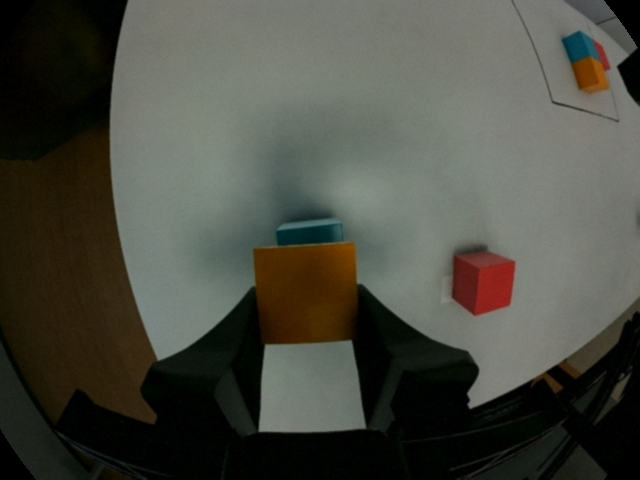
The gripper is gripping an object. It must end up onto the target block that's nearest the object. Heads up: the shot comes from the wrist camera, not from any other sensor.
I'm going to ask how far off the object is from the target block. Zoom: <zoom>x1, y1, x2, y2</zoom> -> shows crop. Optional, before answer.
<zoom>210, 210, 380, 380</zoom>
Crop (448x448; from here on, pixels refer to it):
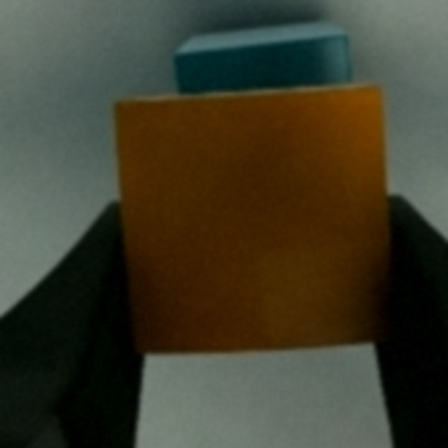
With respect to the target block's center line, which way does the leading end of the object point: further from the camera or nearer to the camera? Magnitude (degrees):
Further, 10°
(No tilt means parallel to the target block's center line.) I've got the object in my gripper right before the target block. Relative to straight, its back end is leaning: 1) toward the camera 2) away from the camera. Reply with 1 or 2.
1
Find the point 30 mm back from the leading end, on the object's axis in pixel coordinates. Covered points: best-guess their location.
(255, 215)
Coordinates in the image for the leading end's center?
(259, 187)
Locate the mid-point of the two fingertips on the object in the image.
(259, 231)
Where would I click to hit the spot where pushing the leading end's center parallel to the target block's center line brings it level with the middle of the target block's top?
(259, 159)
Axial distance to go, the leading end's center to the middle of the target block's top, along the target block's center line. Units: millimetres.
Hard to tell from nearly end-on: roughly 17 to 34 mm. A look from the side would settle it.
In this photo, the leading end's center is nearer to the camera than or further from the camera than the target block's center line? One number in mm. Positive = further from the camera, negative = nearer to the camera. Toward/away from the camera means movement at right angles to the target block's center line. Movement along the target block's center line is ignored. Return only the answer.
7.3
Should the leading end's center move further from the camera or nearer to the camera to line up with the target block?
Nearer
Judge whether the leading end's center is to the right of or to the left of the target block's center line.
Left
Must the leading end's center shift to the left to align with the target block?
No
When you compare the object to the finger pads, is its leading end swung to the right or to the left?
Right
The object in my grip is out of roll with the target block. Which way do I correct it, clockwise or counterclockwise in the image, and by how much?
Counterclockwise, by 3°.
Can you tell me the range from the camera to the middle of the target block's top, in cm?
15.7 cm
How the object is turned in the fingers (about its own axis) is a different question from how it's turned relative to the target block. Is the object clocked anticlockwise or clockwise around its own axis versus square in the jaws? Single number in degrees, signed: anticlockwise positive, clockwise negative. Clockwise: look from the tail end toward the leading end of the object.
3
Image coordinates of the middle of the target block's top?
(269, 129)
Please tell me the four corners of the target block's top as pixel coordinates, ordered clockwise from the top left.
(171, 53), (348, 33), (363, 200), (195, 219)
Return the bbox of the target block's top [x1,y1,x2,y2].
[171, 33, 363, 219]
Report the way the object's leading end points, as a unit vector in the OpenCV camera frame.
[-0.03, 0.01, 1.00]
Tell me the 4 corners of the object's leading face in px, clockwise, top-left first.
(156, 95), (351, 84), (359, 274), (170, 284)
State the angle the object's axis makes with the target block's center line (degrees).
10°
